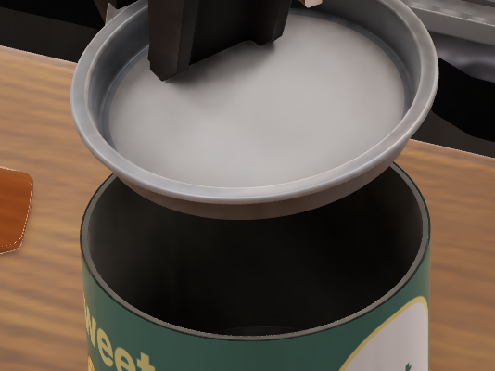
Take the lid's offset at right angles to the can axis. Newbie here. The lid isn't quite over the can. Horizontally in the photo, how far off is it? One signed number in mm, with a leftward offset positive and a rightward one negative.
-1.0 mm

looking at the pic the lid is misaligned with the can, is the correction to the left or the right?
to the left

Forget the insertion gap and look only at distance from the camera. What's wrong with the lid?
Too far from the camera.

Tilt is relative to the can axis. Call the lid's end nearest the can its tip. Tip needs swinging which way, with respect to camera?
Toward the camera.

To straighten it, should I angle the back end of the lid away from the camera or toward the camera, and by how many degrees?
Away from the camera, 3 degrees

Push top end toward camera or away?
away

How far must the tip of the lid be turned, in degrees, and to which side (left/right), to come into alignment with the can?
4 degrees, left

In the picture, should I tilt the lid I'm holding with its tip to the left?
Yes

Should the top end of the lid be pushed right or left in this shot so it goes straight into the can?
Right.
